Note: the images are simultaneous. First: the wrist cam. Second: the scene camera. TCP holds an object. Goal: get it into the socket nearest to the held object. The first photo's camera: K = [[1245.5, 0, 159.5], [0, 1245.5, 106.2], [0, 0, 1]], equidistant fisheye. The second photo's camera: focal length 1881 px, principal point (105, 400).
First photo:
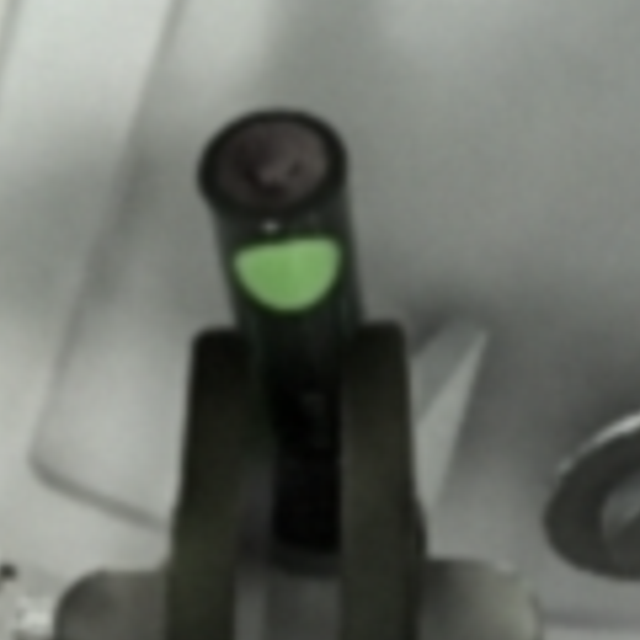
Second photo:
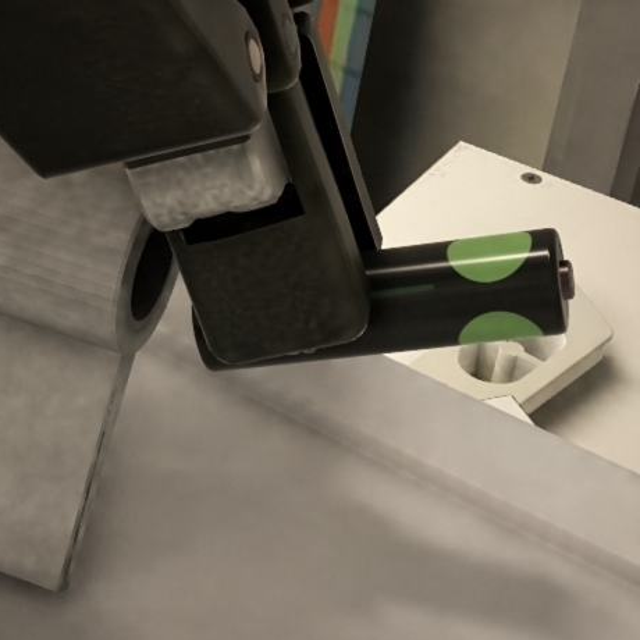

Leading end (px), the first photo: (317, 415)
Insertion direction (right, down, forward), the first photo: [-0.07, 0.87, 0.48]
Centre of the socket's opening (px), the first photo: (317, 500)
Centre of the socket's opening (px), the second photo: (153, 268)

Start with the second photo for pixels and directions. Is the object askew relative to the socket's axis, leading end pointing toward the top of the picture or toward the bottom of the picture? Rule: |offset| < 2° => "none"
Down
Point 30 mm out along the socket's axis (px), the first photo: (357, 311)

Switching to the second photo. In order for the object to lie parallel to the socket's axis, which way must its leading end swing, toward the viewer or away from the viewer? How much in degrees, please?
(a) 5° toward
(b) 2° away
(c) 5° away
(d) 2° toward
d

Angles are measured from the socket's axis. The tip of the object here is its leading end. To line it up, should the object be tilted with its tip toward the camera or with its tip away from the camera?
Tilt it 2° with its tip toward the camera.
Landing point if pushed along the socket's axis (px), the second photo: (153, 306)
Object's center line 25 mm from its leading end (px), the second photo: (379, 302)
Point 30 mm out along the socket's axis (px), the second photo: (358, 332)
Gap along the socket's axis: 7.7 mm
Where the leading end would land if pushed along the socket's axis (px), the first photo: (308, 458)
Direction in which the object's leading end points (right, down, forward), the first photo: [0.19, 0.67, 0.72]
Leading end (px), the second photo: (203, 322)

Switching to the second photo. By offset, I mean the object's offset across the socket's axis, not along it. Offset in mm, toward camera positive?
-5.3 mm

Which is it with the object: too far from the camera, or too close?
Too far from the camera, 5.3 mm.
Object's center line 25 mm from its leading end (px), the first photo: (298, 306)

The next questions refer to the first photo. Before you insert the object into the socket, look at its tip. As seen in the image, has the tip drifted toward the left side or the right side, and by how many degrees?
The right side, 10 degrees

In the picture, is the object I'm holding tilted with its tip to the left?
No
